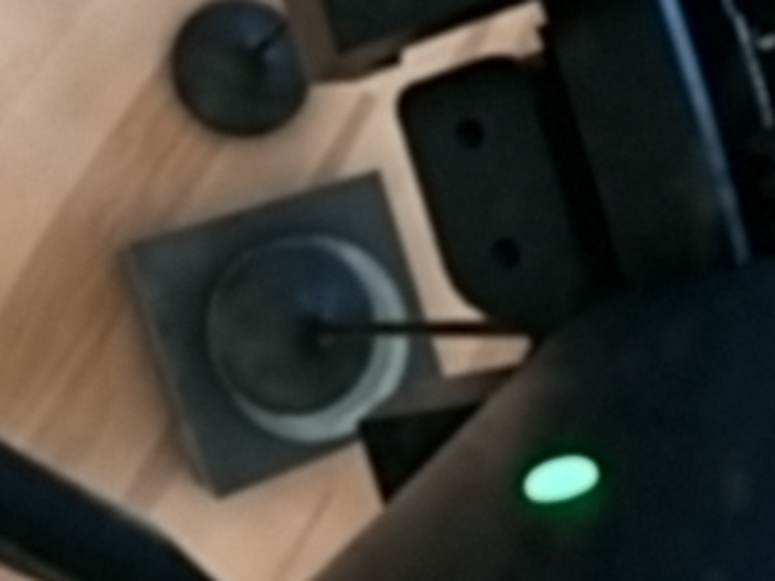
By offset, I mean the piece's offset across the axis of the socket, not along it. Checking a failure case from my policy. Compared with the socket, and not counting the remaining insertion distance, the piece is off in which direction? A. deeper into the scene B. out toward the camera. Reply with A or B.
B
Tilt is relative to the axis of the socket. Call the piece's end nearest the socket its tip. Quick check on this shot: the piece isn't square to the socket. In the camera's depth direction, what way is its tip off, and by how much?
Toward the camera, 3°
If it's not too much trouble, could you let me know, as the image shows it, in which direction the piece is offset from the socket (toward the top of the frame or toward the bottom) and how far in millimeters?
Toward the top of the frame, 3.6 mm
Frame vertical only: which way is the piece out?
Toward the top
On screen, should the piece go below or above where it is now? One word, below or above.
below
